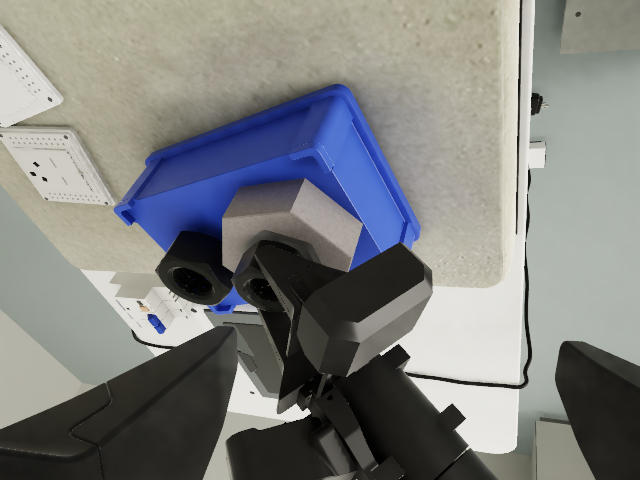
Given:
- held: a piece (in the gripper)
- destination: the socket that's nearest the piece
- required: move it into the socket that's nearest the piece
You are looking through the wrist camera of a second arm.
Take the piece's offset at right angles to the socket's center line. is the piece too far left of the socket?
yes
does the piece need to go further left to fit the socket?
no
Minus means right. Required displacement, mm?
-3.4 mm
